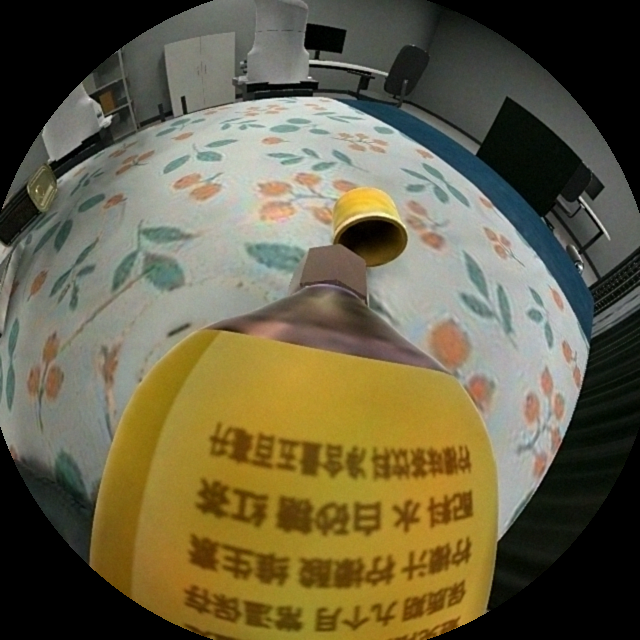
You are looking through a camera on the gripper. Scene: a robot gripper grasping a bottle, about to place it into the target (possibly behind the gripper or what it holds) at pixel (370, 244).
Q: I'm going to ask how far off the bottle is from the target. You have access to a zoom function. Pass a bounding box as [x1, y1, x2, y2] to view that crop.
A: [70, 180, 460, 570]
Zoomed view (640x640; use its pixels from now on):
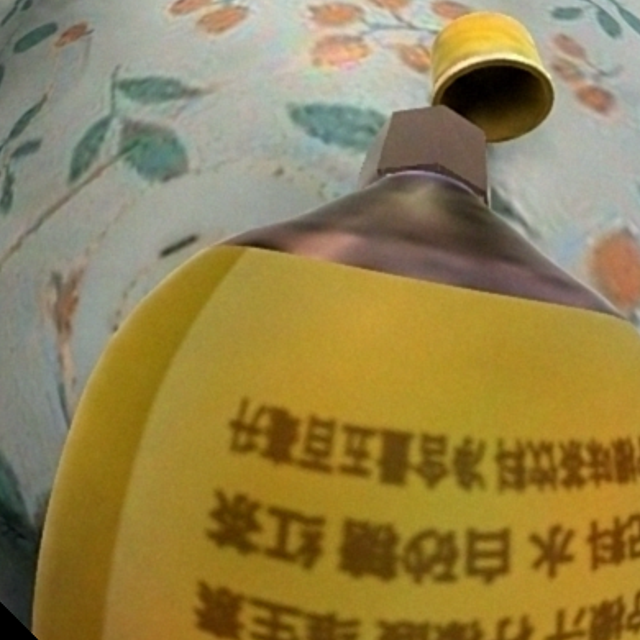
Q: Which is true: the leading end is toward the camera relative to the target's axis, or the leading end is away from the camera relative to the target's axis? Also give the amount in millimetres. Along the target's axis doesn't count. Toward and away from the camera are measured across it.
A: 5.8 mm toward
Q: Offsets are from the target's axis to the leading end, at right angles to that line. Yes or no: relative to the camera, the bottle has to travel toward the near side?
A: No
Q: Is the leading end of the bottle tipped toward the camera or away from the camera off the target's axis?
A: Away
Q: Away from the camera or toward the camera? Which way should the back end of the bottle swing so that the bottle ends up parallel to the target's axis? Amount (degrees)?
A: 17.5° away
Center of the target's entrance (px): [493, 106]
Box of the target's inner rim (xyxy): [438, 65, 547, 139]
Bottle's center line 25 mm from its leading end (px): [418, 244]
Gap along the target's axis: 17.7 mm
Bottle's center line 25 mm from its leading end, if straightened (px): [436, 264]
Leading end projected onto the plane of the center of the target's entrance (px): [426, 98]
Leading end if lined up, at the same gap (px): [504, 162]
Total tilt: 18.1°
